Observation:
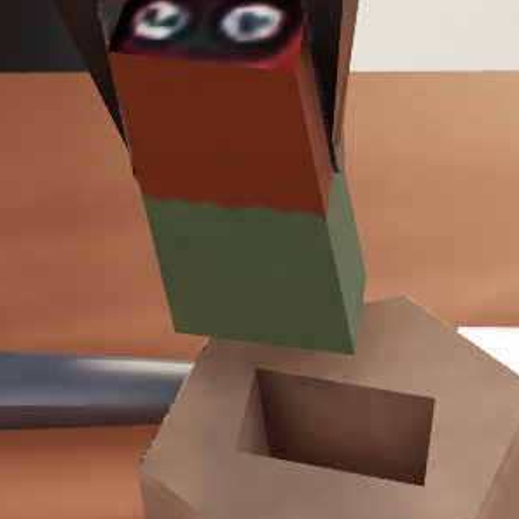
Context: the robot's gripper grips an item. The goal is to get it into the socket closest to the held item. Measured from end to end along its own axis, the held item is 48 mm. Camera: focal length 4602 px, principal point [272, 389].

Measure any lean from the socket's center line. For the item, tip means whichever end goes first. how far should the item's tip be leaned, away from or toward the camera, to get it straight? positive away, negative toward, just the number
+2°
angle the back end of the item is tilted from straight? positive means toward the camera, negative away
-2°
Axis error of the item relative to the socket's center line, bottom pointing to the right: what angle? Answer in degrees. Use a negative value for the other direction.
3
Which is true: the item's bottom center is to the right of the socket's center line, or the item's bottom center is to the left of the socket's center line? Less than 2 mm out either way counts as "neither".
left
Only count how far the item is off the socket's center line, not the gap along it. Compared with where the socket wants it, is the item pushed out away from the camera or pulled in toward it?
Pushed out
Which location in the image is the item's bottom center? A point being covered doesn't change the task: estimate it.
[273, 306]
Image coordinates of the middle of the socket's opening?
[338, 426]
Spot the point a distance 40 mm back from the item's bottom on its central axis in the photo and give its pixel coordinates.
[221, 72]
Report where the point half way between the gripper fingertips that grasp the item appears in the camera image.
[240, 169]
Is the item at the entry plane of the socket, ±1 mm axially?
no
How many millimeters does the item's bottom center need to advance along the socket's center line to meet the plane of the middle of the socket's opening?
9.8 mm
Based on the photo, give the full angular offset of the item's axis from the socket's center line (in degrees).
4°
